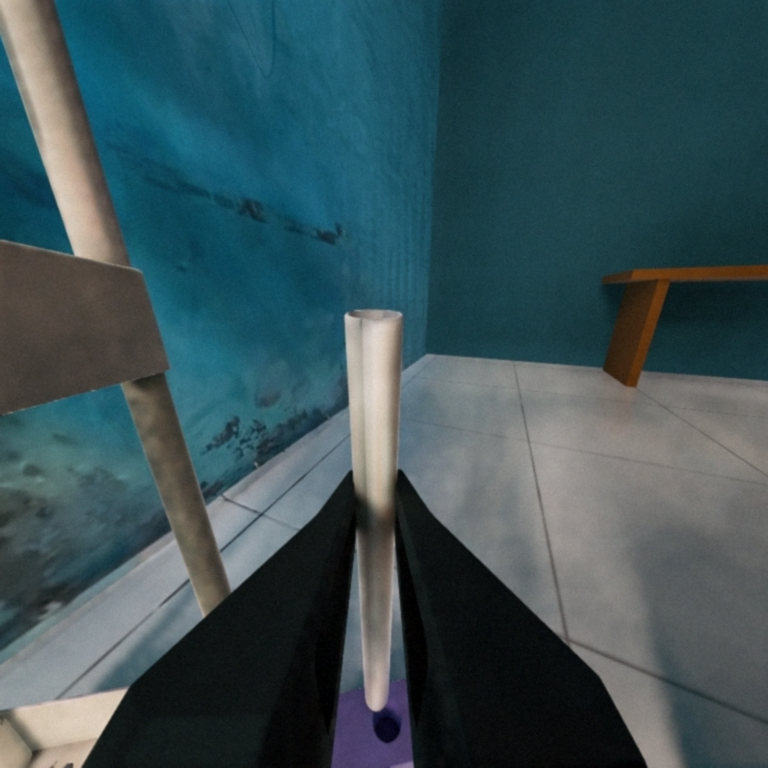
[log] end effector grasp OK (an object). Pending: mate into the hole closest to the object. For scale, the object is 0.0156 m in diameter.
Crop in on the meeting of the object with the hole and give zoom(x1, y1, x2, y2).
zoom(270, 588, 450, 768)
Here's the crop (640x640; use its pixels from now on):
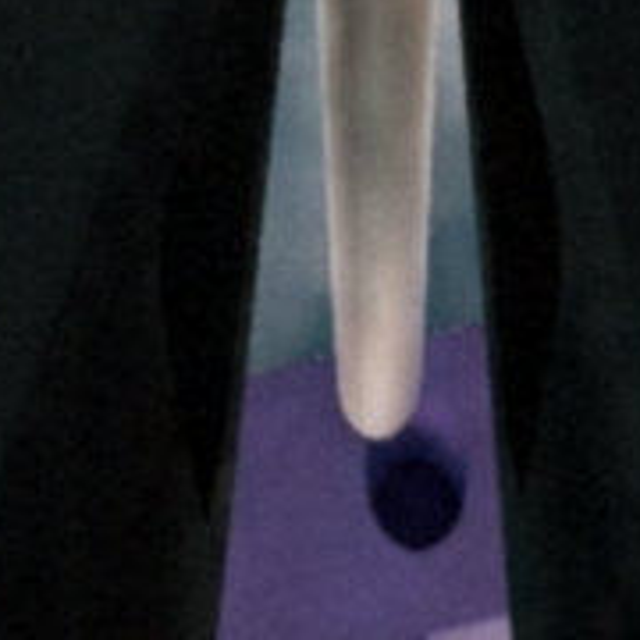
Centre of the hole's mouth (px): (416, 466)
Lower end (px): (379, 373)
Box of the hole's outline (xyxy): [364, 390, 468, 551]
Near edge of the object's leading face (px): (379, 439)
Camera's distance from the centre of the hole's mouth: 28.9 cm
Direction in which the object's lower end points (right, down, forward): [-0.01, 0.91, 0.42]
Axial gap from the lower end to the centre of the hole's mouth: 24.9 mm
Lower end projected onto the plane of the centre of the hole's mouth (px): (380, 447)
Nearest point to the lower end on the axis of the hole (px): (416, 393)

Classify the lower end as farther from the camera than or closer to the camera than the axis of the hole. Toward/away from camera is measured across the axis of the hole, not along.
Farther

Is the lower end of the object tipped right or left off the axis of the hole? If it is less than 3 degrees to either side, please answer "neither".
neither

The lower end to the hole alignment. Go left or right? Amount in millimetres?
Right, 6.8 mm

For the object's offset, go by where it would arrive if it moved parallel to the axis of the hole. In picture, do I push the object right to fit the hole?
Yes

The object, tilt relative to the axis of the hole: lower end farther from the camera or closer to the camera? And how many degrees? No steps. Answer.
Farther, 6 degrees
